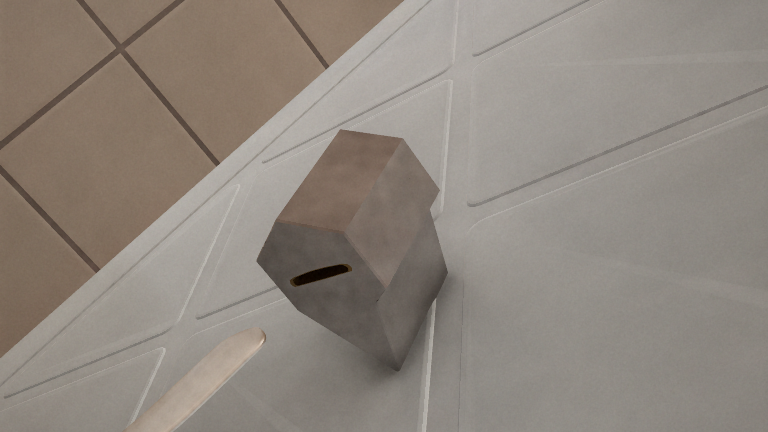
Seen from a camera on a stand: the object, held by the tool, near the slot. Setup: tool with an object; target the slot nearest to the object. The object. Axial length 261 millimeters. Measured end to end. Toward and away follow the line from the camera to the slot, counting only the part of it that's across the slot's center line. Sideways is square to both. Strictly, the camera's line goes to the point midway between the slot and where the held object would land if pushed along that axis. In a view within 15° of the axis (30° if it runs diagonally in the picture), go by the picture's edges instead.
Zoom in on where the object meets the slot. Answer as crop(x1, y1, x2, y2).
crop(120, 160, 380, 420)
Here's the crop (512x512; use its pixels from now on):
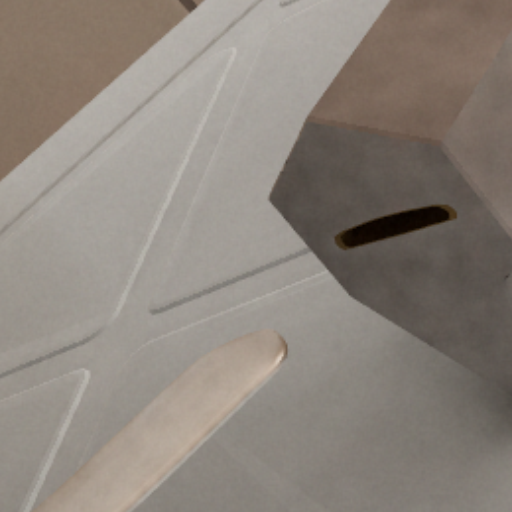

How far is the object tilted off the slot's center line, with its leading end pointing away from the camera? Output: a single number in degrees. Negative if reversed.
-8.3

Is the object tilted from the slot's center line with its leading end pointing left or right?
Right

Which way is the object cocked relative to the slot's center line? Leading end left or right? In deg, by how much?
Right, 14.3°

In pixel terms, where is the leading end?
(272, 334)

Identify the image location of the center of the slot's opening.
(392, 225)

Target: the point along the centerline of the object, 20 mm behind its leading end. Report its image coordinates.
(134, 456)

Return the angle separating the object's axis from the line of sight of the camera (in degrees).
66.3°

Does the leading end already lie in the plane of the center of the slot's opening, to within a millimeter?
No

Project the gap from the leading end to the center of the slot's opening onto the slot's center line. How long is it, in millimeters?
20.7 mm

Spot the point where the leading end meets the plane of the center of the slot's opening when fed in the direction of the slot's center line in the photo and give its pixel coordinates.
(355, 205)

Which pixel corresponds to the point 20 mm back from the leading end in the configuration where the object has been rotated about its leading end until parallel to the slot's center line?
(178, 477)
